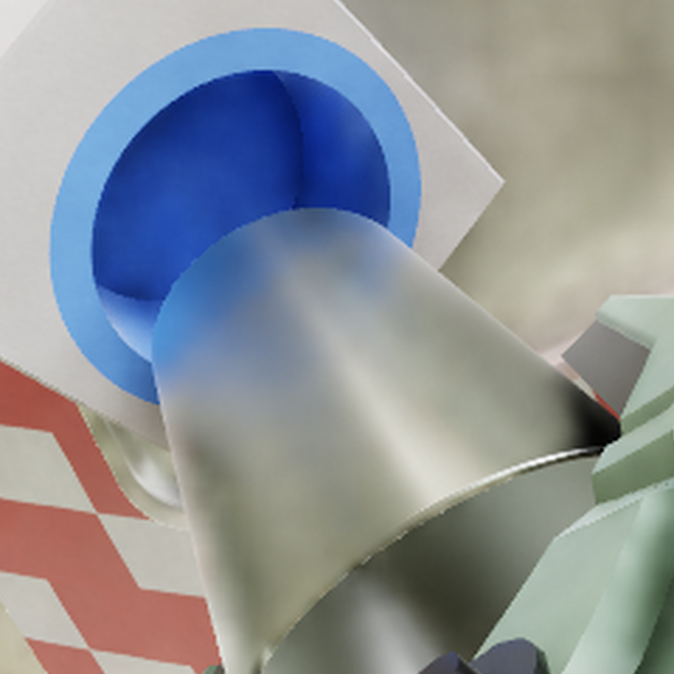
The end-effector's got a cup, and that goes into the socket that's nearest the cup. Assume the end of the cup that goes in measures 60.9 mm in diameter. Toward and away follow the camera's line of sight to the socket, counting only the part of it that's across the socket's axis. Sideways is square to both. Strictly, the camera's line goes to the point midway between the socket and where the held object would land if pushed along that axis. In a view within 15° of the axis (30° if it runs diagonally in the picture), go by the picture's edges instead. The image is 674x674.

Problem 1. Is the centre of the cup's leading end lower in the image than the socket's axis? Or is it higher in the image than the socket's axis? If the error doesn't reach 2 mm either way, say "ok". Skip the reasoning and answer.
lower
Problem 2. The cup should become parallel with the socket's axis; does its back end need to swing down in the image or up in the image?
up
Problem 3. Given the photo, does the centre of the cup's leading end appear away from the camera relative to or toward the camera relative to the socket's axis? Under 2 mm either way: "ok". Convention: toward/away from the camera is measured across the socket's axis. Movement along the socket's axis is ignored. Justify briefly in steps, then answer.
Leading end at (290, 333), socket at (251, 233)
Gap along the axis ≈ 9.0 mm
Pushed straight in, it lands at (269, 313)
Its miss has a component of 66.3 px away from the camera
Scale that way ≈ 4.2 px/mm
Offset = 66.3 / 4.2 = 15.8 mm
Answer: away
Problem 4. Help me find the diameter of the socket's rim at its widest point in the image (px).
329 px
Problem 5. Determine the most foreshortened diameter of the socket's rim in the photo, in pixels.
276 px
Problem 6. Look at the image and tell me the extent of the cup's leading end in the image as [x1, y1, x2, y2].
[150, 206, 417, 441]
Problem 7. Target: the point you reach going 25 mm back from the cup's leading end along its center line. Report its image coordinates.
(340, 415)
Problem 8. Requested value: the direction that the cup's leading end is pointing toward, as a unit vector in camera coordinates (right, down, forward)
[-0.37, -0.41, 0.83]
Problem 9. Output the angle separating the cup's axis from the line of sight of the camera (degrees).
41 degrees
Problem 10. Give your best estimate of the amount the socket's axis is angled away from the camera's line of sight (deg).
34 degrees
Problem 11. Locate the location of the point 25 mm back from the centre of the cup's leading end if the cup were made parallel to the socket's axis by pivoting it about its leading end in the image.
(359, 397)
